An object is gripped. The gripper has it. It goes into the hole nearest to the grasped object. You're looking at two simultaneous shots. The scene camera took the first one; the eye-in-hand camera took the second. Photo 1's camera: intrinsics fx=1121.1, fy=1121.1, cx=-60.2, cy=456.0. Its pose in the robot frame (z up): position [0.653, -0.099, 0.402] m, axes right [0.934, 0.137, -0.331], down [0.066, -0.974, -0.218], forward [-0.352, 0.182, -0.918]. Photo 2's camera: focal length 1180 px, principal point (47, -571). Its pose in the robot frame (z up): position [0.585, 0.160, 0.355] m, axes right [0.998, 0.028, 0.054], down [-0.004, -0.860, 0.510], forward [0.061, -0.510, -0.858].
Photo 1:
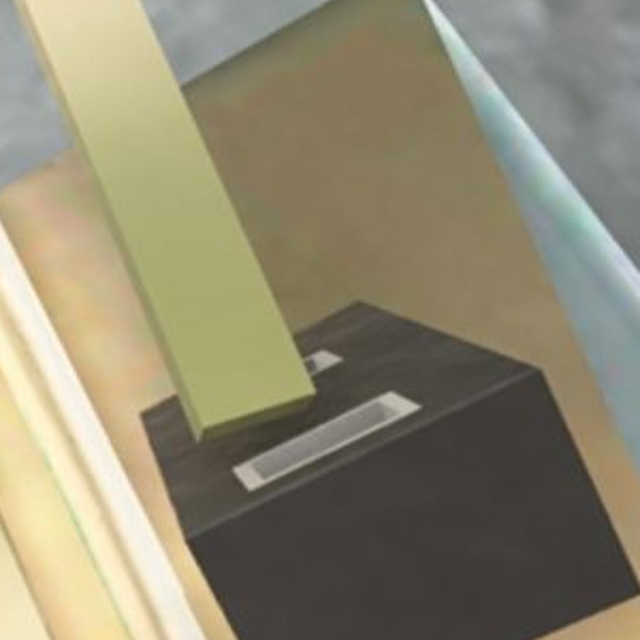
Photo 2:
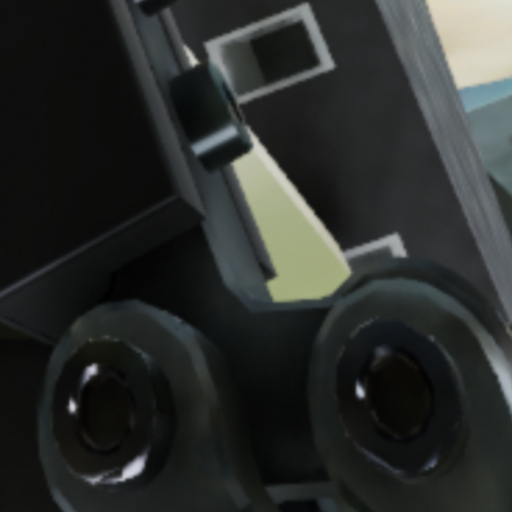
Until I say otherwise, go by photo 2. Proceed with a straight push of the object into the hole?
Not yet. Tilt the object's tail end 3° right and 26° toward the bottom of the picture, pivoting on its leading end. Turn it 10° clockwise, as seen from its tail end. Move the object 6.5 mm right and 1.5 mm toward the bottom of the picture. Then guide it straight in.
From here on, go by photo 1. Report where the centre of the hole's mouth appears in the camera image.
(321, 439)
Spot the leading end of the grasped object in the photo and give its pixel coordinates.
(256, 421)
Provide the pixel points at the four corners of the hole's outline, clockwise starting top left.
(248, 463), (380, 399), (401, 413), (261, 481)
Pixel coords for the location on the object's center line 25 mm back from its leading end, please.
(183, 250)
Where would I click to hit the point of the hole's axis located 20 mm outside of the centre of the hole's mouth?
(249, 296)
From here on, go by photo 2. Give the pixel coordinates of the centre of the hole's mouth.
(354, 291)
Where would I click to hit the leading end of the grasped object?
(309, 283)
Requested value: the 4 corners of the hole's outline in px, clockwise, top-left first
(296, 276), (391, 243), (415, 307), (317, 339)
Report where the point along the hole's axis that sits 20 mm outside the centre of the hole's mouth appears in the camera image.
(329, 319)
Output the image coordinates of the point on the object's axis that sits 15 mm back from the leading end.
(281, 250)
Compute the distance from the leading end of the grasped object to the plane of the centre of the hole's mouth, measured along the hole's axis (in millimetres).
4.8
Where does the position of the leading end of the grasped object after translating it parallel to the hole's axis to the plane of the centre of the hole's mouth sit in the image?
(315, 277)
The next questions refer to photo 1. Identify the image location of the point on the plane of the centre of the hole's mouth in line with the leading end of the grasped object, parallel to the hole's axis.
(273, 454)
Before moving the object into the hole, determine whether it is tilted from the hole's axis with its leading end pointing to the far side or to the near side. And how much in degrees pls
26° to the near side
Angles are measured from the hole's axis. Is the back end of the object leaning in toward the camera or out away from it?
away
